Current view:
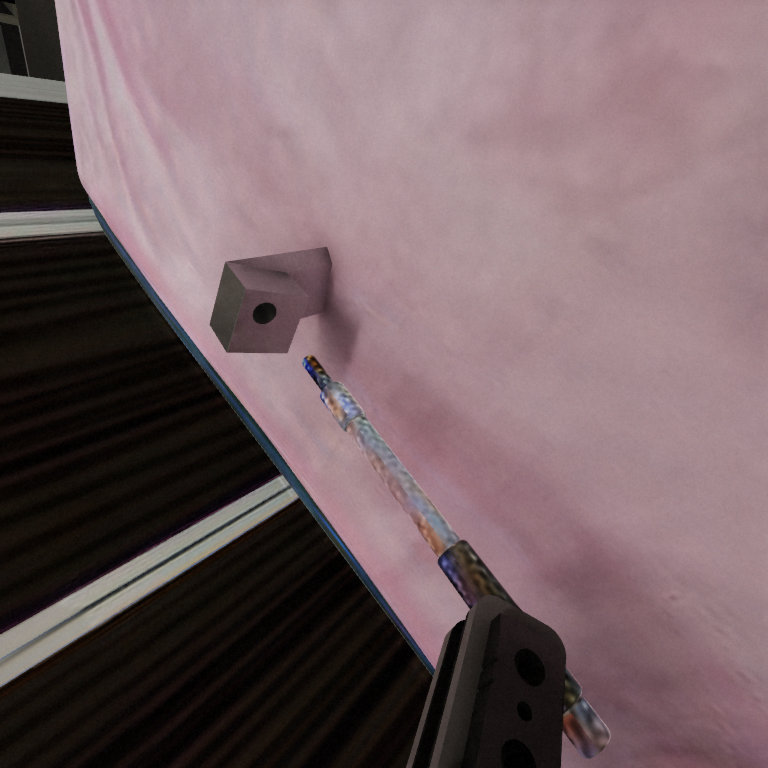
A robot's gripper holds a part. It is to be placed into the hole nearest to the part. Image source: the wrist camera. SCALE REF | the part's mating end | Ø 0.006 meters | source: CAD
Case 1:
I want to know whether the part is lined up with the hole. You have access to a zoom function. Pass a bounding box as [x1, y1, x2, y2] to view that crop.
[200, 280, 360, 440]
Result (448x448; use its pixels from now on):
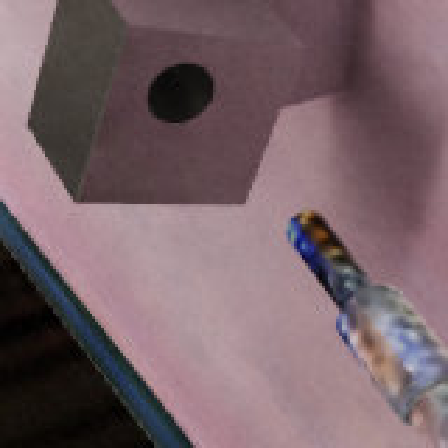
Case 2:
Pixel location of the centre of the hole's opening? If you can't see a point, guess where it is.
[181, 93]
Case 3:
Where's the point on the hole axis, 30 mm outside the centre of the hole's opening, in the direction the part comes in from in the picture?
[265, 203]
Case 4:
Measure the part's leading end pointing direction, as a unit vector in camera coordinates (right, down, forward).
[-0.56, -0.64, 0.53]
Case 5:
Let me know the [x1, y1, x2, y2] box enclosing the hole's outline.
[147, 62, 214, 123]
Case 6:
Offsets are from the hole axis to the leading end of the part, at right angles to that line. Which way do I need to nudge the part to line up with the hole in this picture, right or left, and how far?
Left, 2.4 mm
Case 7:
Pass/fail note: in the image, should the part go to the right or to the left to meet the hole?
To the left
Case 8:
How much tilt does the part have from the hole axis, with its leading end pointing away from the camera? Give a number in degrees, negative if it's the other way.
-1
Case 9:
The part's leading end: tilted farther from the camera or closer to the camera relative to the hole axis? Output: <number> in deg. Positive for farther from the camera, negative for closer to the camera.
-1
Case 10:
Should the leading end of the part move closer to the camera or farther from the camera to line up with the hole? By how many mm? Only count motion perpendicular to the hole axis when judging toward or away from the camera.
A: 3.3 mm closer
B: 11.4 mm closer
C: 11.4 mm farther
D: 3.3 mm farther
A
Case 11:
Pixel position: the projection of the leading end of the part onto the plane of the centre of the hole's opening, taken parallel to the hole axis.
[203, 98]
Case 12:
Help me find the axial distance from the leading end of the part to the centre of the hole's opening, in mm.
34.3
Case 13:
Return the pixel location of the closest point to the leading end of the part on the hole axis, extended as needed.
[278, 220]
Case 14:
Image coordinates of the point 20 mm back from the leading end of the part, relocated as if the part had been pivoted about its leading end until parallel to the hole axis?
[370, 310]
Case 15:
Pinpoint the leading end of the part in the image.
[302, 223]
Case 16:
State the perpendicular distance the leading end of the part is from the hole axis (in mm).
4.1
